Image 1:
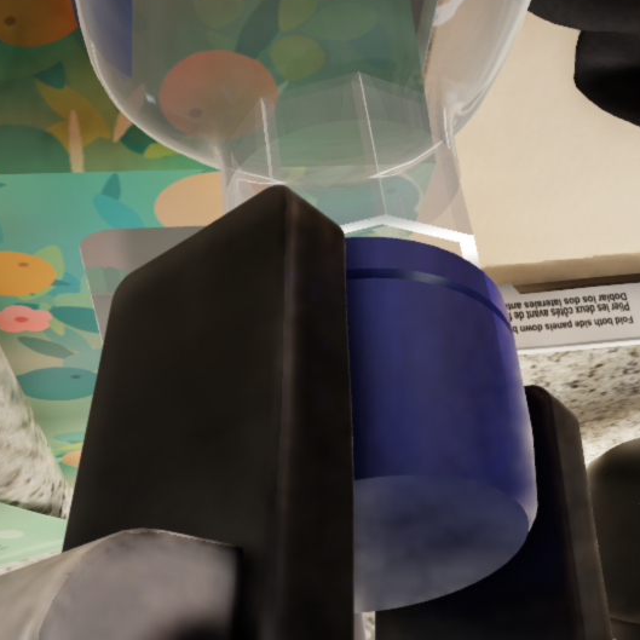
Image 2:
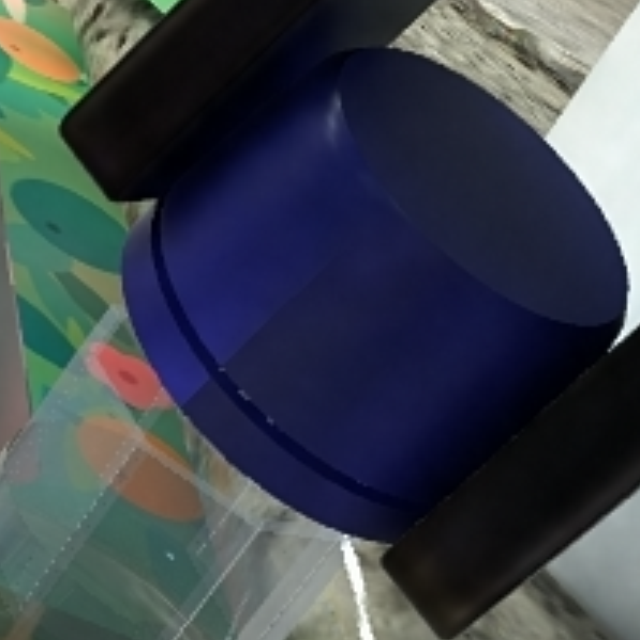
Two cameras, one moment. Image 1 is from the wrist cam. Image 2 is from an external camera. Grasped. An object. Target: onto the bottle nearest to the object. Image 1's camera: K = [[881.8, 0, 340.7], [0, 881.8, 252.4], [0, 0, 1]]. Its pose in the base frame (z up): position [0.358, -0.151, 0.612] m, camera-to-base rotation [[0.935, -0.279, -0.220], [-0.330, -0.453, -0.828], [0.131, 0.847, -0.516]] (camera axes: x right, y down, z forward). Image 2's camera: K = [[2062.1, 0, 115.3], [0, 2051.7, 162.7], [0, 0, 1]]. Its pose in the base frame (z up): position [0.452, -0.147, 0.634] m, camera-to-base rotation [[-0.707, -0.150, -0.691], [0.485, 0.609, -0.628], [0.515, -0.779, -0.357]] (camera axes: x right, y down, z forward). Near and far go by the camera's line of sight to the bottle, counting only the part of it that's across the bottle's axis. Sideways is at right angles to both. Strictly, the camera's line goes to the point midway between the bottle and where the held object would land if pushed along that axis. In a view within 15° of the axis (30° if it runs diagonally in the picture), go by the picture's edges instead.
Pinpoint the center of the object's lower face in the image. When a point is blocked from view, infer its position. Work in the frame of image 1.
(344, 341)
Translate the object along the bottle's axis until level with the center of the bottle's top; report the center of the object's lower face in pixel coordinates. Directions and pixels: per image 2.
(254, 423)
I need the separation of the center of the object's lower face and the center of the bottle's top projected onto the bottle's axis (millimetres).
5
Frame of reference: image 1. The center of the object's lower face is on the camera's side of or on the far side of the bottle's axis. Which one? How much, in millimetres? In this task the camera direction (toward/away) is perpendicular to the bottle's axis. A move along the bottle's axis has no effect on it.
0 mm
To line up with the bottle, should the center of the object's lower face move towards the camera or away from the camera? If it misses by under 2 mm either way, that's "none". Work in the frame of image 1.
none
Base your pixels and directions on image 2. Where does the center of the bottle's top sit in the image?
(232, 420)
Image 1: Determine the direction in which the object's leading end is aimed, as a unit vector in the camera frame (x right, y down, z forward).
[-0.12, -0.73, 0.68]
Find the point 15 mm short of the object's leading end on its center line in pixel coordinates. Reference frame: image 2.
(423, 240)
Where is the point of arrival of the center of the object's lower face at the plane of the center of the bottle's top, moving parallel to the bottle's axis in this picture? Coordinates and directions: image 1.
(337, 294)
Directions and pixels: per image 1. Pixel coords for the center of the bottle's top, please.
(359, 288)
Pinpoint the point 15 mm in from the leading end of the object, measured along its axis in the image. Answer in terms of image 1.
(365, 480)
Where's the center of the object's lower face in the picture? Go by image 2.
(293, 370)
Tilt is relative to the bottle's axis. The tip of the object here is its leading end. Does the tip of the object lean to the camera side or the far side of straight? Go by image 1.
It leans to the far side, by 12°.
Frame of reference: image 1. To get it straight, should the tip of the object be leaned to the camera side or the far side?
Lean it 12° to the camera side.
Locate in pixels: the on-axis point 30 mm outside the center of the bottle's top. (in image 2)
(468, 97)
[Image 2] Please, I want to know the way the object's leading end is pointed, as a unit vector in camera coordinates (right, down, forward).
[-0.56, 0.65, 0.51]
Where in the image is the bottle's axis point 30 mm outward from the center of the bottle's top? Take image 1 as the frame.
(411, 603)
